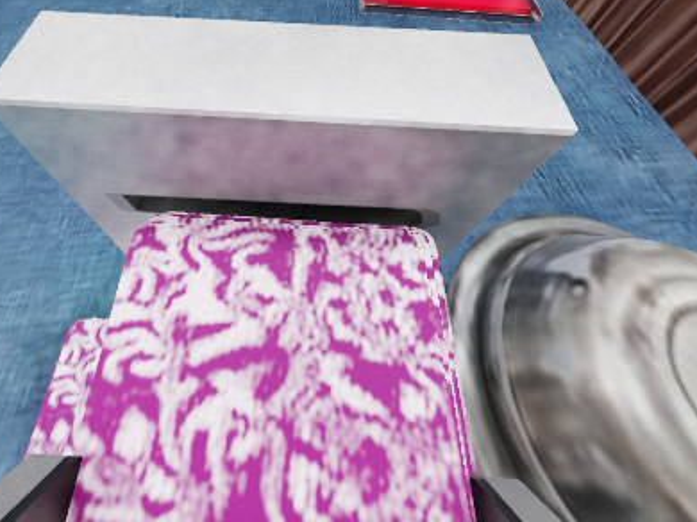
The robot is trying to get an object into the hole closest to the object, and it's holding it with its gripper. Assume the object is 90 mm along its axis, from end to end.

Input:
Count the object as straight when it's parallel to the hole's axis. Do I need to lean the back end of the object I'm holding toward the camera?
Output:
Yes.
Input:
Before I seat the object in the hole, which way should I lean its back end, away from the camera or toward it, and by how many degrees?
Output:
Toward the camera, by 1.8 degrees.
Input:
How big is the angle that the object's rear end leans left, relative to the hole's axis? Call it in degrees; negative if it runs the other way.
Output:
-0.2
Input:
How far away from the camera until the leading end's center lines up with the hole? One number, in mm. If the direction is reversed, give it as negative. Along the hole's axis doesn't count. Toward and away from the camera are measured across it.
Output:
0
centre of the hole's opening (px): [274, 210]
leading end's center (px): [289, 221]
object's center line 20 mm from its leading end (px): [284, 331]
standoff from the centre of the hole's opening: 2 mm
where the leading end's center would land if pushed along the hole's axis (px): [290, 211]
